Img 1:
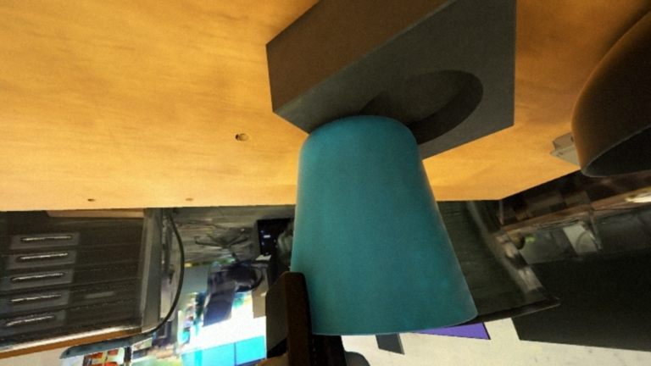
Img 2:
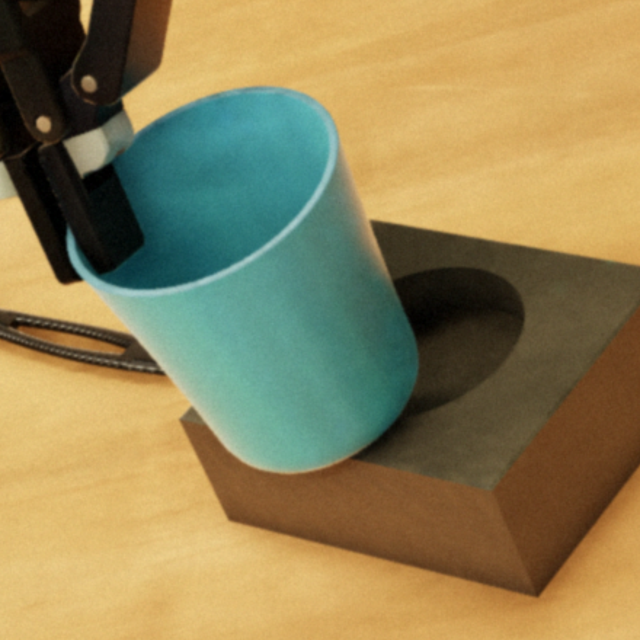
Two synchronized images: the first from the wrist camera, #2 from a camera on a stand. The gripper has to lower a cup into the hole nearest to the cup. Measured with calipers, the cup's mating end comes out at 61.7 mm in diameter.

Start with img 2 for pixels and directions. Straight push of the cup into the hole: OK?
Not yet. Tilt the cup's back end 4° right and 3° away from the camera, pivoting on its leading end. Move the cup 29.2 mm right and 12.5 mm away from the camera. Then guide it straight in.
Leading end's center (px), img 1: [354, 142]
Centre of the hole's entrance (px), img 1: [413, 118]
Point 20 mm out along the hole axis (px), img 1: [425, 153]
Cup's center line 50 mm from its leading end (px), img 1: [366, 236]
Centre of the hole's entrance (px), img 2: [415, 342]
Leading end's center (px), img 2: [326, 402]
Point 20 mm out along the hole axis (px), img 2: [391, 288]
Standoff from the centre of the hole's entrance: 2.8 mm
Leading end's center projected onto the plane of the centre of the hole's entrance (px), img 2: [329, 409]
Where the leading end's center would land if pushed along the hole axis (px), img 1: [353, 137]
